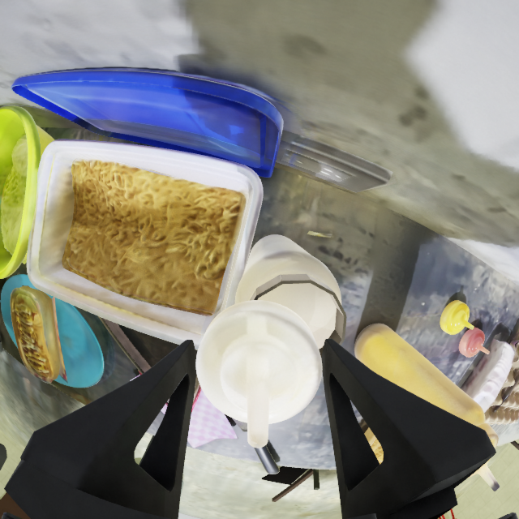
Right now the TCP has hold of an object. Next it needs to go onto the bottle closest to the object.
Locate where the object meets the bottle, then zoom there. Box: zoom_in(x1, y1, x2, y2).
zoom_in(140, 200, 450, 510)
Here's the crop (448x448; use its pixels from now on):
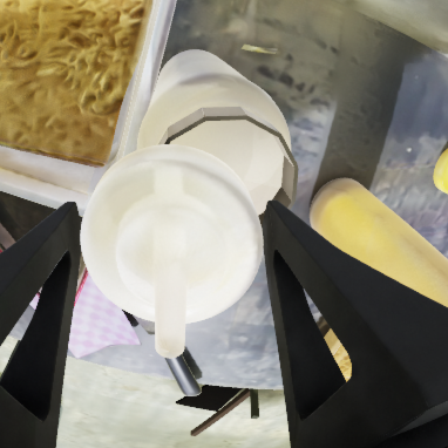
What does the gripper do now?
Swing the object's rear end 3.0° farther from the camera, pivoting on its leading end. Move the object 18.3 mm right and 9.1 mm closer to the camera. Then push it straight on.
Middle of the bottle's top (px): [224, 189]
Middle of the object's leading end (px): [171, 227]
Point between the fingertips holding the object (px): [171, 218]
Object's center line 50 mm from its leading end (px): [169, 337]
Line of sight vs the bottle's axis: 26.0°
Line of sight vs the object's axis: 27.8°
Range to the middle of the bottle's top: 12.0 cm
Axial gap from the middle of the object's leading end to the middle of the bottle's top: 4.7 mm
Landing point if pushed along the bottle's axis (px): [172, 220]
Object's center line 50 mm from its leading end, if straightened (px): [169, 345]
